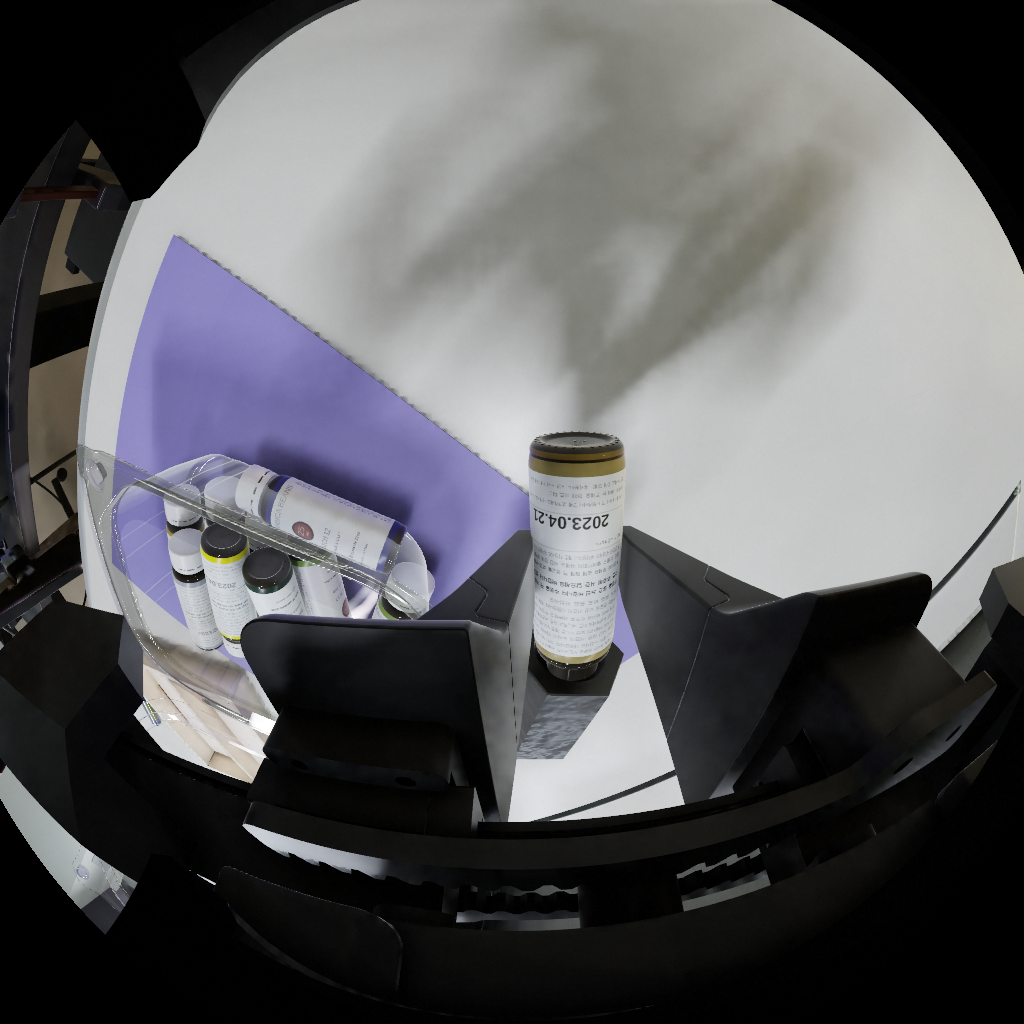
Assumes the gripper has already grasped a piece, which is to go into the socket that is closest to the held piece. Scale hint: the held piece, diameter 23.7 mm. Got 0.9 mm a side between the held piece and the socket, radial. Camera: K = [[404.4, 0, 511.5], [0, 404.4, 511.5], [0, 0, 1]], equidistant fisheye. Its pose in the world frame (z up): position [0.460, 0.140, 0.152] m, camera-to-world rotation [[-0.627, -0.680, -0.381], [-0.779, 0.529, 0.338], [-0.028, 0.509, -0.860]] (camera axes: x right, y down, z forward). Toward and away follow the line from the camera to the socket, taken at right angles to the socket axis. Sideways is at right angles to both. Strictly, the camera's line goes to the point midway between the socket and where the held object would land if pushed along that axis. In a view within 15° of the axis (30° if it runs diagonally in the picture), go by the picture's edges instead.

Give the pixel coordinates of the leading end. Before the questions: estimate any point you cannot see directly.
(572, 663)
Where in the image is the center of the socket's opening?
(570, 651)
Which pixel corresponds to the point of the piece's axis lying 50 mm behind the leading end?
(576, 515)
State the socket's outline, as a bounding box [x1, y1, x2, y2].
[534, 624, 605, 681]
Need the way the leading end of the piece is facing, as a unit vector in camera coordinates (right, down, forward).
[0.05, 0.93, 0.37]
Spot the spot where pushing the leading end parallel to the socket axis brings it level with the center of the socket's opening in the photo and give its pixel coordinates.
(567, 672)
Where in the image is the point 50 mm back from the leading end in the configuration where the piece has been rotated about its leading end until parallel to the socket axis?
(632, 534)
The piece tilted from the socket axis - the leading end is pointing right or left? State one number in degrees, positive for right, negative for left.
17.3
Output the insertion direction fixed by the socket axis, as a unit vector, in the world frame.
[-0.63, 0.77, 0.00]
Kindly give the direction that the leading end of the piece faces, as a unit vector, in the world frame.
[-0.80, 0.57, 0.16]
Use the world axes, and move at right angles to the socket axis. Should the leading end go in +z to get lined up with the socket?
no
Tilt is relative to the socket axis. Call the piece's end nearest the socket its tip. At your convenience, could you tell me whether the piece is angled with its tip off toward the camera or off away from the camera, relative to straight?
Toward
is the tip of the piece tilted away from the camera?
no
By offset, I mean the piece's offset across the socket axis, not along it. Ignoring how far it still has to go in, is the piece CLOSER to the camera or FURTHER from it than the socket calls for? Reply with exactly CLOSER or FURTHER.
CLOSER
